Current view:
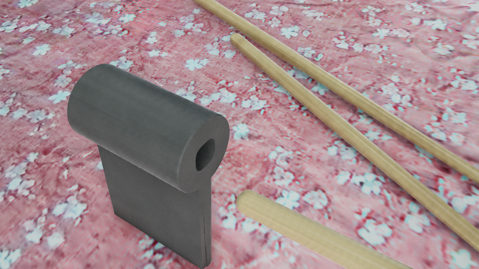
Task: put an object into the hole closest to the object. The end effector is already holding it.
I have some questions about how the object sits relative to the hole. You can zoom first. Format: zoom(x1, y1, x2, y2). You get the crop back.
zoom(150, 89, 330, 269)
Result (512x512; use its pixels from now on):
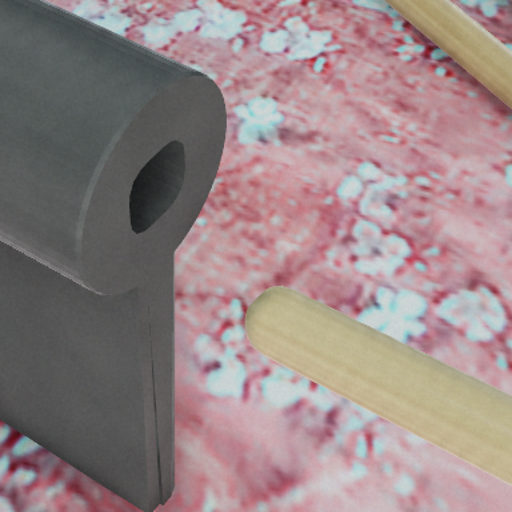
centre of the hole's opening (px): (157, 186)
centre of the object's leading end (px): (255, 310)
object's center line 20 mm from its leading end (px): (412, 390)
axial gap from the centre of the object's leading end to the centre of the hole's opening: 16.5 mm
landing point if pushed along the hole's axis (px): (133, 245)

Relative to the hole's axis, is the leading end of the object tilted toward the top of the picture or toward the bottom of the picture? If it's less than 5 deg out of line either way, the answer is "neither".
neither

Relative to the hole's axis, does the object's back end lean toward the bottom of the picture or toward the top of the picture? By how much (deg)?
up, 1 deg

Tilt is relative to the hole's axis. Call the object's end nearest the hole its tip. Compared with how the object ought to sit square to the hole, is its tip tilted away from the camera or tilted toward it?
Away from the camera

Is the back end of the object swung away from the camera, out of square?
No
